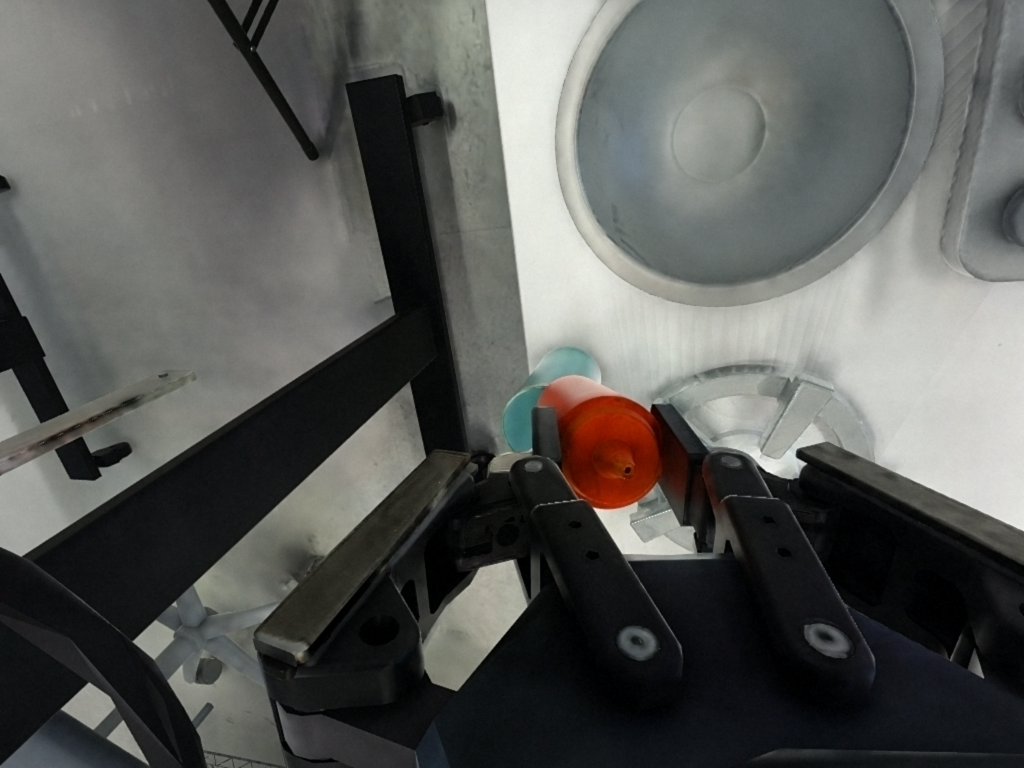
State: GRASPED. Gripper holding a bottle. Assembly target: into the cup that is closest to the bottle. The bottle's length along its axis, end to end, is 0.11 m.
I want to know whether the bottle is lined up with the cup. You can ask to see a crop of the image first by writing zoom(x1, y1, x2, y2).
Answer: zoom(290, 330, 700, 740)
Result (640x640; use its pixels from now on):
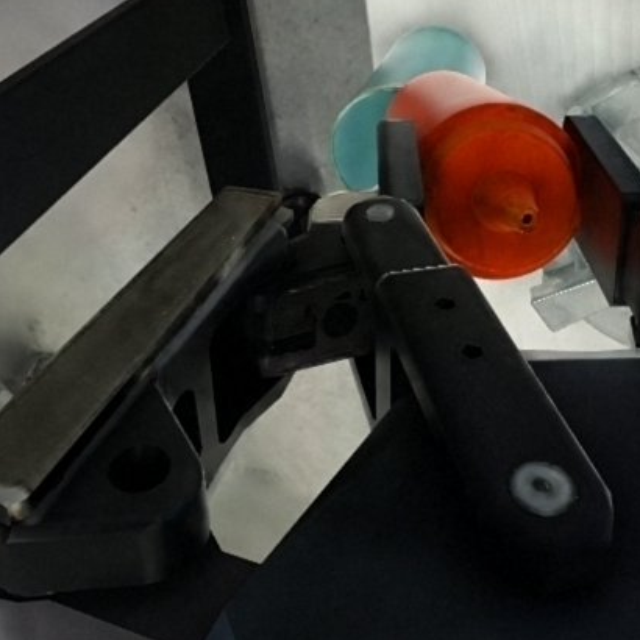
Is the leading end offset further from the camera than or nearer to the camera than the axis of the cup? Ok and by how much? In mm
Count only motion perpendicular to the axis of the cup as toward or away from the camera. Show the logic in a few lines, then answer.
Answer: Leading end at [442, 128], cup at [401, 155]
Gap along the axis ≈ 8.5 mm
Pushed straight in, it lands at [446, 115]
Its miss has a component of 54.0 px nearer to the camera
Scale that way ≈ 2.8 px/mm
Offset = 54.0 / 2.8 = 19.3 mm
=> 19.3 mm nearer
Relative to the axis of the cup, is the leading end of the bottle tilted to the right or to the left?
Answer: left
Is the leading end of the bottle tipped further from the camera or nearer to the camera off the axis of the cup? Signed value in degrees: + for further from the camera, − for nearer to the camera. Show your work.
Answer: Leading end at [442, 128]
50 mm back along its center line: [468, 159]
If it were straight, that would be at [410, 222]
The difference has a component of 69.2 px nearer to the camera
At about 3.54 px/mm, that's 69.2 / 3.54 = 19.5 mm
Its back end leans asin(19.5 / 50) = 23° that way, so its leading end points further from the camera
=> 23
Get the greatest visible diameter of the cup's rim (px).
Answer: 142
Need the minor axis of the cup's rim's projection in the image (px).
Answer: 121
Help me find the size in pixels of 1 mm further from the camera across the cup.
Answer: 2.7
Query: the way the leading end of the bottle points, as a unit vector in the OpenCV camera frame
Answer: [-0.01, -0.10, 1.00]
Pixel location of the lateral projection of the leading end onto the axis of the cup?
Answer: [395, 169]
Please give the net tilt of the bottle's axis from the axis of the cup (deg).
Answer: 25
